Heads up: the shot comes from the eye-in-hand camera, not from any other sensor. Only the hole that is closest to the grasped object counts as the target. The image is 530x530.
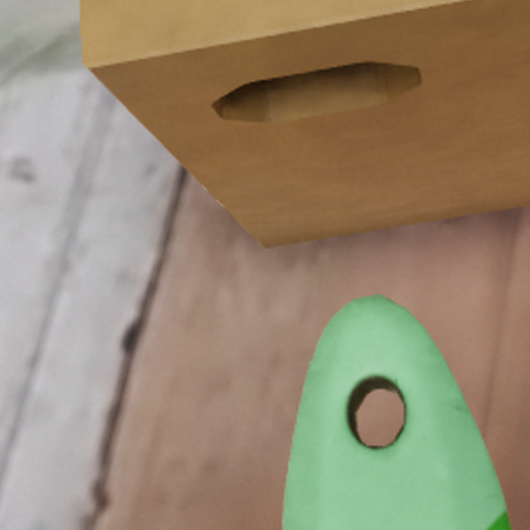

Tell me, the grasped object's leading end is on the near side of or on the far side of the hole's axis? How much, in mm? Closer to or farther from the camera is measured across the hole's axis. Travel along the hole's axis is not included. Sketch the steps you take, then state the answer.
Leading end at [367, 299], hole at [317, 94]
Gap along the axis ≈ 30.7 mm
Pushed straight in, it lands at [337, 82]
Its miss has a component of 9.0 px to the near side
Scale that way ≈ 2.68 px/mm
Offset = 9.0 / 2.68 = 3.4 mm
So: near side, 3.4 mm

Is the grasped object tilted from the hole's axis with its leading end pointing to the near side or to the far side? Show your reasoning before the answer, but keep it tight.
If it were straight, the grasped object would be seen about 79° from end-on
It's seen about 70° from end-on
Its tail end leans 79 - 70 = 9° to the near side, so its leading end points to the far side
So: far side

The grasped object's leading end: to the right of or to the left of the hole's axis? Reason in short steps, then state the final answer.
Leading end at [367, 299], hole at [317, 94]
Gap along the axis ≈ 30.7 mm
Pushed straight in, it lands at [337, 82]
Its miss has a component of 21.8 px right
Scale that way ≈ 7.13 px/mm
Offset = 21.8 / 7.13 = 3.1 mm
So: right
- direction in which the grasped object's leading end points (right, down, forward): [-0.11, -0.87, 0.49]
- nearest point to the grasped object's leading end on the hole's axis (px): [344, 308]
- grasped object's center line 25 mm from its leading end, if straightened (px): [394, 502]
